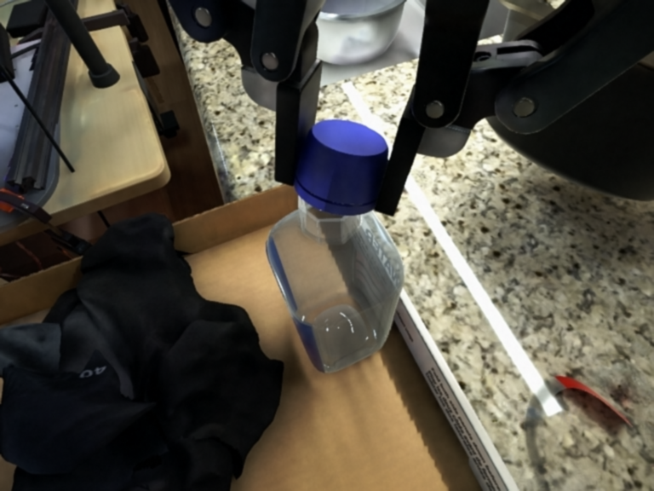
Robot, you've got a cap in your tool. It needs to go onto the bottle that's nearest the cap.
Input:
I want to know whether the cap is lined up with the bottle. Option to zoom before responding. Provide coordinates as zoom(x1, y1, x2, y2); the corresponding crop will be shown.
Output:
zoom(250, 120, 410, 280)
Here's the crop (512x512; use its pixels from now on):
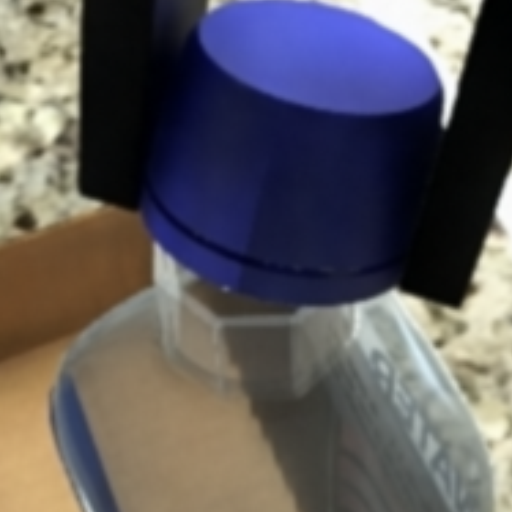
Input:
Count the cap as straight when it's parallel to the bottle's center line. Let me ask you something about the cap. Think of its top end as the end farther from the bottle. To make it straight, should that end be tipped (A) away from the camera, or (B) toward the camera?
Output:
B
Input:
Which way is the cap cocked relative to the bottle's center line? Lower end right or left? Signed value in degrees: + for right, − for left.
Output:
-14
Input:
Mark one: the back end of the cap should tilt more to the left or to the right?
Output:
left
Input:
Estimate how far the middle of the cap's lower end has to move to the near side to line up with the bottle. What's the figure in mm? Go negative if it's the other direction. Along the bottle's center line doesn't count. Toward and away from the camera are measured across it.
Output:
-4.9
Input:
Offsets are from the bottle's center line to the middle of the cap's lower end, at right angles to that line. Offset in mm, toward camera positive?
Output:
4.9 mm
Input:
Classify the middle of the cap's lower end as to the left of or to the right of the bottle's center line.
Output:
Right
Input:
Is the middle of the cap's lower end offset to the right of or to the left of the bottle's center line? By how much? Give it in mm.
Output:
Right, 2.9 mm
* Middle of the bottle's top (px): x=254, y=242
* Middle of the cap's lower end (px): x=278, y=228
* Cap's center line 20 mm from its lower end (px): x=318, y=65
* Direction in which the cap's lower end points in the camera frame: [-0.19, 0.74, 0.65]
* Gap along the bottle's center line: 8.6 mm
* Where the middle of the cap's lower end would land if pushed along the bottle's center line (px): x=280, y=273
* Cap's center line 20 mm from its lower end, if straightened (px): x=273, y=101
